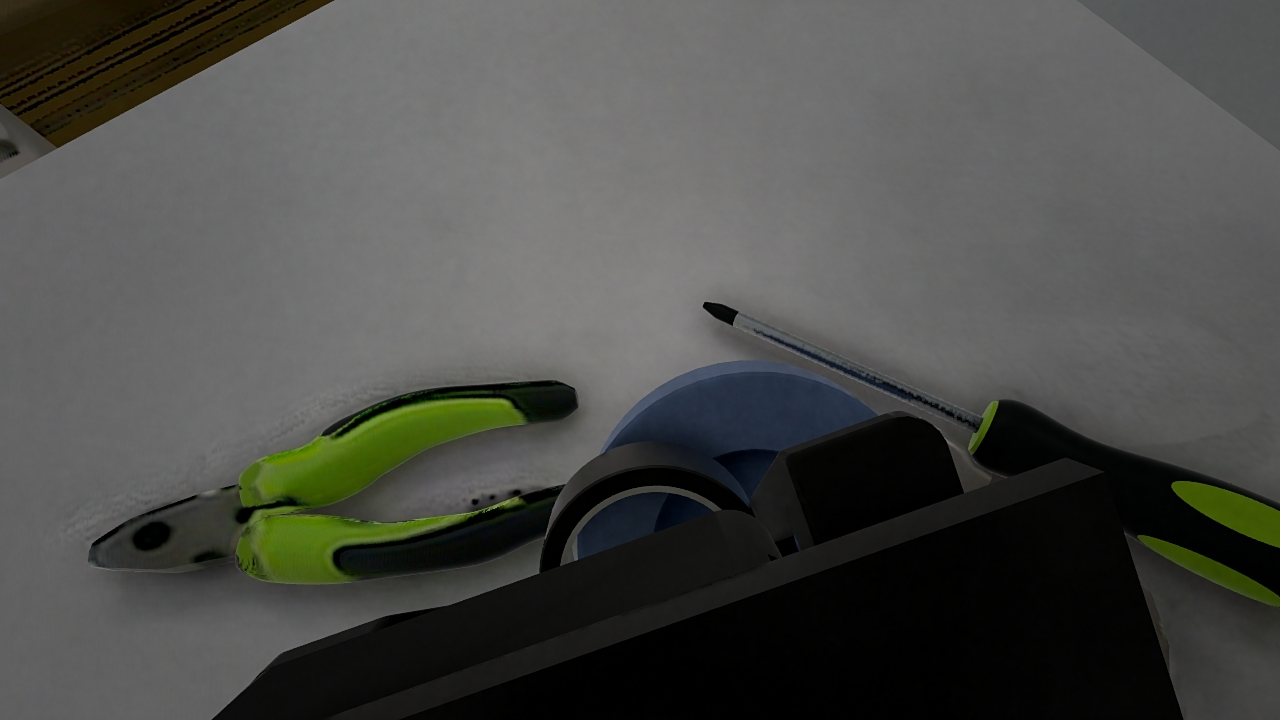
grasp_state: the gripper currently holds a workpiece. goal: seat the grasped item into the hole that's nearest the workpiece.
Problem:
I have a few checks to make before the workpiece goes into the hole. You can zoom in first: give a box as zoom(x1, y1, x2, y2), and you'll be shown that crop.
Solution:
zoom(320, 40, 1000, 720)
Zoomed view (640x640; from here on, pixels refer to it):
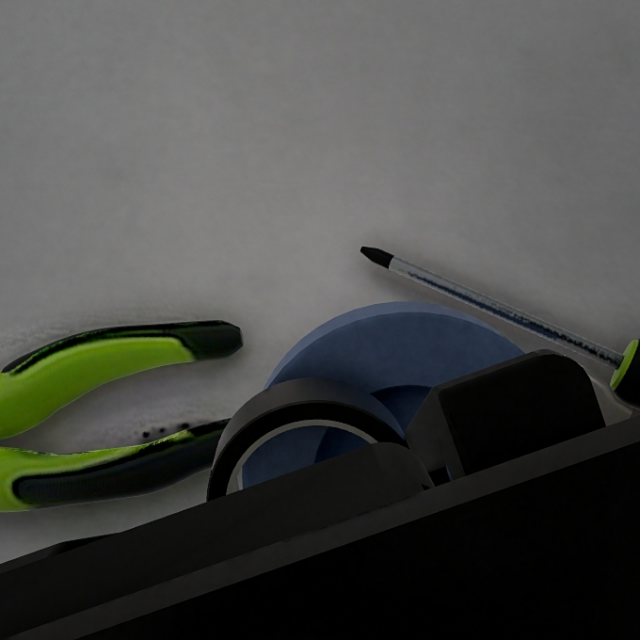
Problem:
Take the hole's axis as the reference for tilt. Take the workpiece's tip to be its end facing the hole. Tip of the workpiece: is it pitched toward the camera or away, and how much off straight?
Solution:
Toward, 2°
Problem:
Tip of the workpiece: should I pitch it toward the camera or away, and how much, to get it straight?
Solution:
Away, 2°
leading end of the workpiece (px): x=312, y=471
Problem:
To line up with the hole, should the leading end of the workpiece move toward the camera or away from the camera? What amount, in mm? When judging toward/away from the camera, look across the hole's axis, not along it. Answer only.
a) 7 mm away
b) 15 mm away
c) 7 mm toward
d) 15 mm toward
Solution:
a
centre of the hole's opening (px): x=409, y=478
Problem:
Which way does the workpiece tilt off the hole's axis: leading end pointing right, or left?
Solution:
left
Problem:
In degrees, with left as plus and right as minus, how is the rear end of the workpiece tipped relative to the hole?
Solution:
-4°
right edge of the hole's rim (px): x=507, y=470
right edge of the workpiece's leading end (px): x=410, y=460
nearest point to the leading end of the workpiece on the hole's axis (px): x=412, y=488
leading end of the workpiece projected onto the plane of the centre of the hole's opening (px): x=313, y=461
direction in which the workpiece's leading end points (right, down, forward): [-0.02, -0.19, 0.98]
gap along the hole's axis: 7 mm
